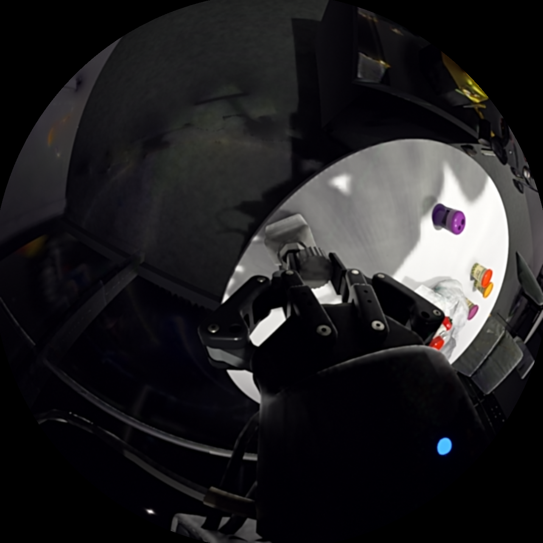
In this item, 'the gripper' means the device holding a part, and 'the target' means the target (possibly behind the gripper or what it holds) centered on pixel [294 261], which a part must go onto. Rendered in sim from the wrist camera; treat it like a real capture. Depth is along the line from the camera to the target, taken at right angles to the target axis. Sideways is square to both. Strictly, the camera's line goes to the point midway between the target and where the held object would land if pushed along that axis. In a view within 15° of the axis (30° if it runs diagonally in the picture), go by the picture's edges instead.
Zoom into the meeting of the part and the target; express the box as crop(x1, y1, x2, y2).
crop(270, 210, 370, 310)
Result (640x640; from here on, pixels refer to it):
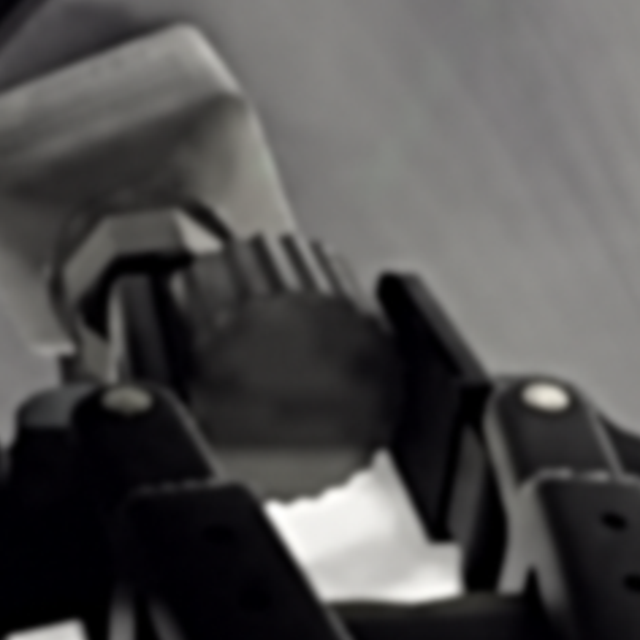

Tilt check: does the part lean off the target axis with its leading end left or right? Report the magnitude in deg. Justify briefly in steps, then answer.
Leading end at [263, 340]
10 mm back along its center line: [276, 373]
If it were straight, that would be at [276, 372]
The difference has a component of 0.4 px left
At about 7.44 px/mm, that's 0.4 / 7.44 = 0.1 mm
Its rear end leans asin(0.1 / 10) = 1° that way, so its leading end points right
Final answer: Right, 1°

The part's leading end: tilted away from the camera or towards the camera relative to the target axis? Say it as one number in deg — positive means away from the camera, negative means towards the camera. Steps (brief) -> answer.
If it were straight, the part would be seen about 28° from end-on
It's seen about 28° from end-on
Its rear end leans 28 - 28 = 0°
Final answer: 0

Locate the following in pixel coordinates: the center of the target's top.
[159, 331]

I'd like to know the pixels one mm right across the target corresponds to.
6.8

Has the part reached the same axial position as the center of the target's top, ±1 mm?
No

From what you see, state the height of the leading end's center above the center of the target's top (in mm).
8.9 mm

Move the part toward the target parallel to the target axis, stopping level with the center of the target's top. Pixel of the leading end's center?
[252, 314]
